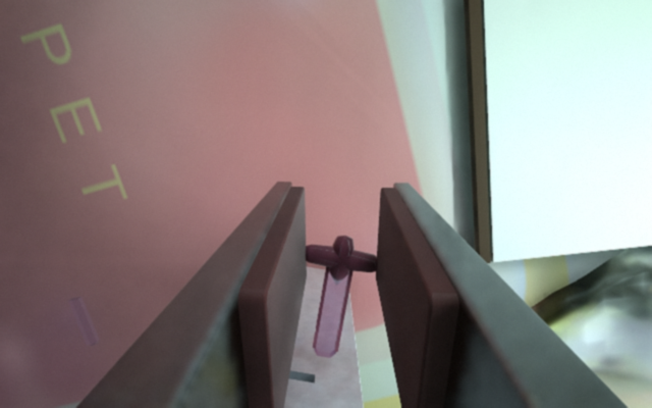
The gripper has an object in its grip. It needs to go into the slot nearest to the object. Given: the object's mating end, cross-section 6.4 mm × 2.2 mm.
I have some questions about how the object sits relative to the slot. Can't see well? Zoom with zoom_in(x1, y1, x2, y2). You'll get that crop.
zoom_in(220, 198, 430, 408)
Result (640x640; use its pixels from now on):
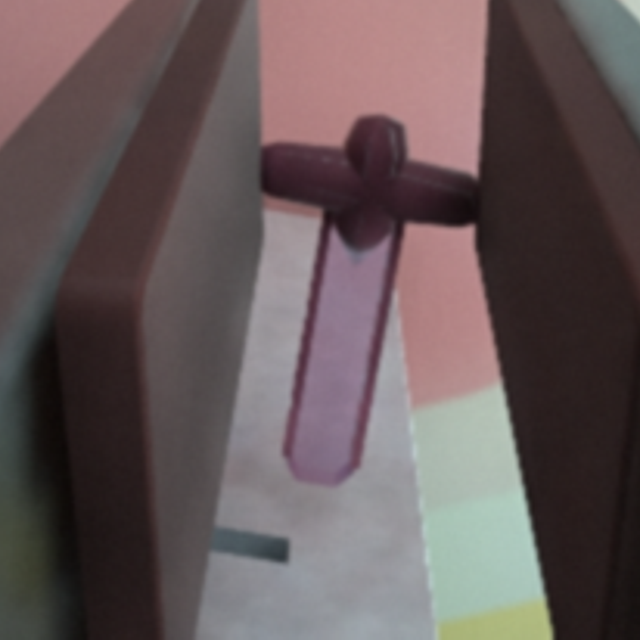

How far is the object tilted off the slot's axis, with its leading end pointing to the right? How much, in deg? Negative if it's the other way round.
0.5

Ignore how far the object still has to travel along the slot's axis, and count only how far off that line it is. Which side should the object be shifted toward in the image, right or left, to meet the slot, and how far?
Left, 4.7 mm

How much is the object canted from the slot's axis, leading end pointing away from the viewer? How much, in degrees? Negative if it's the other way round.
0.2

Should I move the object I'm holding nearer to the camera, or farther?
I should move it nearer.

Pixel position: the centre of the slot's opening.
(245, 543)

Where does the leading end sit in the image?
(316, 476)

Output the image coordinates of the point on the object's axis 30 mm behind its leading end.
(379, 130)

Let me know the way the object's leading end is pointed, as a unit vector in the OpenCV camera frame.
[-0.16, 0.97, 0.16]

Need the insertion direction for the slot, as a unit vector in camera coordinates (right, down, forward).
[-0.17, 0.97, 0.16]

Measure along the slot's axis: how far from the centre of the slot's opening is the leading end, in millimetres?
4.5 mm

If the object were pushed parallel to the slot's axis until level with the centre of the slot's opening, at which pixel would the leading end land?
(307, 524)

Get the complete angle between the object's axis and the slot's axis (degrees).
0.6°
